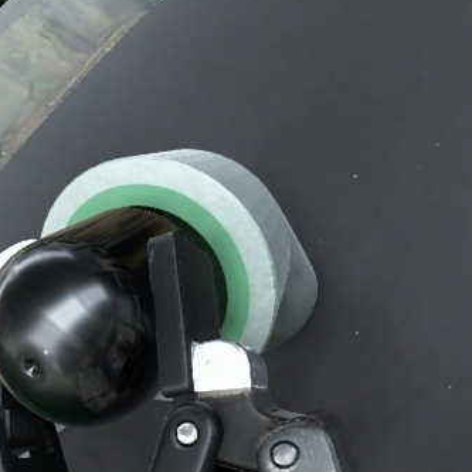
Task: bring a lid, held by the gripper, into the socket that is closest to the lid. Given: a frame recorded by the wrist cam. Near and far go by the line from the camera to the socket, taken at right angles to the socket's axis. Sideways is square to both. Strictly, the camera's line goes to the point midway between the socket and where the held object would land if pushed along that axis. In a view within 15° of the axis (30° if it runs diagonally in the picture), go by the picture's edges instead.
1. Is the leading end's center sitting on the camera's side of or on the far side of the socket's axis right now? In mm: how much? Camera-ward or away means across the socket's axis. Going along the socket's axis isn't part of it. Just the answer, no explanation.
1 mm to the far side
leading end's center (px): (131, 288)
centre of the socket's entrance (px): (142, 291)
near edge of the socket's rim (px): (205, 239)
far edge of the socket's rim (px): (91, 331)
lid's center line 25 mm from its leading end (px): (93, 319)
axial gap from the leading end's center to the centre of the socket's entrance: 3 mm
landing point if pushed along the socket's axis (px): (135, 285)
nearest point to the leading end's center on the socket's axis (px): (139, 294)
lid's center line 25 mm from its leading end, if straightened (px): (91, 318)
